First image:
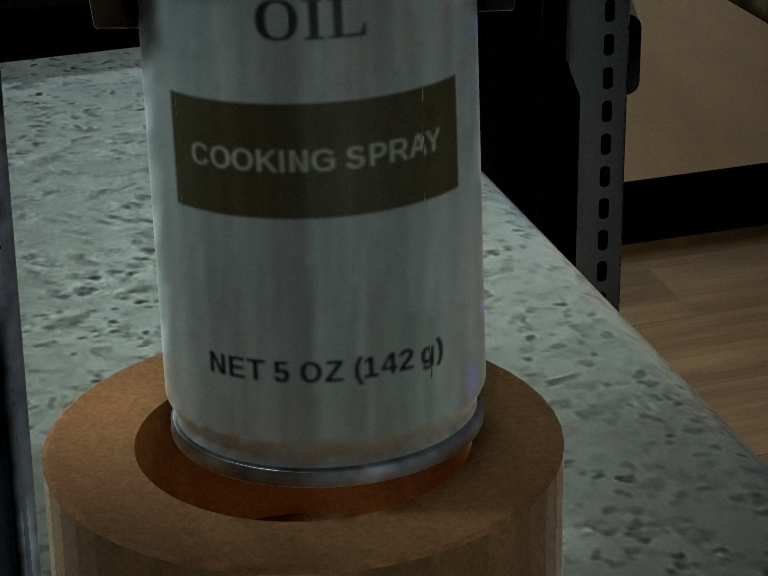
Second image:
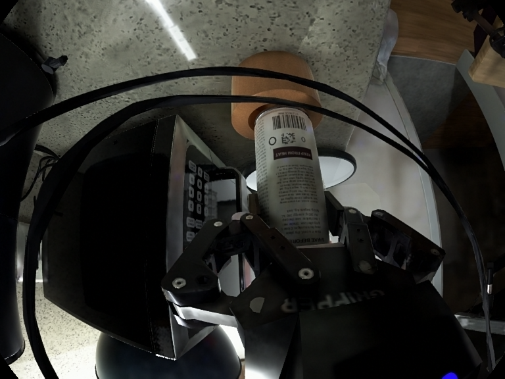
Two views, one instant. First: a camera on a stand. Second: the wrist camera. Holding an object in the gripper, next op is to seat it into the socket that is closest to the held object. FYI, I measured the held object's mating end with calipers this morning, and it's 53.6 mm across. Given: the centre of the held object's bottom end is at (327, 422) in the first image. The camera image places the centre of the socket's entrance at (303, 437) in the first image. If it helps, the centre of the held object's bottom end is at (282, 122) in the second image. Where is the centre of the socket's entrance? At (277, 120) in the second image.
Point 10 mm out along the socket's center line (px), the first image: (301, 384)
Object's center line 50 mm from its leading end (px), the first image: (313, 138)
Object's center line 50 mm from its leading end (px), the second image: (288, 170)
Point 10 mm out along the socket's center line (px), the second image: (278, 129)
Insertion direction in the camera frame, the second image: [-0.04, -0.96, 0.27]
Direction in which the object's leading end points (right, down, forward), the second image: [-0.03, -0.94, 0.33]
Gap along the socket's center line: 2.4 mm
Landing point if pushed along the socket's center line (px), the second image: (282, 120)
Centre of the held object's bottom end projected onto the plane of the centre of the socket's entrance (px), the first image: (328, 434)
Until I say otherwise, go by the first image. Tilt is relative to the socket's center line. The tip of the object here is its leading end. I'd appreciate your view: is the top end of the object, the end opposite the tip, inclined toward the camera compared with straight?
No
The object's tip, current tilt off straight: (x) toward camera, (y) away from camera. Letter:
x
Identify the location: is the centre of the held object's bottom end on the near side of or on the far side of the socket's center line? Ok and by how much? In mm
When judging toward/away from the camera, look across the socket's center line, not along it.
Far side, 0.9 mm
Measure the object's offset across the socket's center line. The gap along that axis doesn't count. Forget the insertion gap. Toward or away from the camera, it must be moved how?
Toward the camera
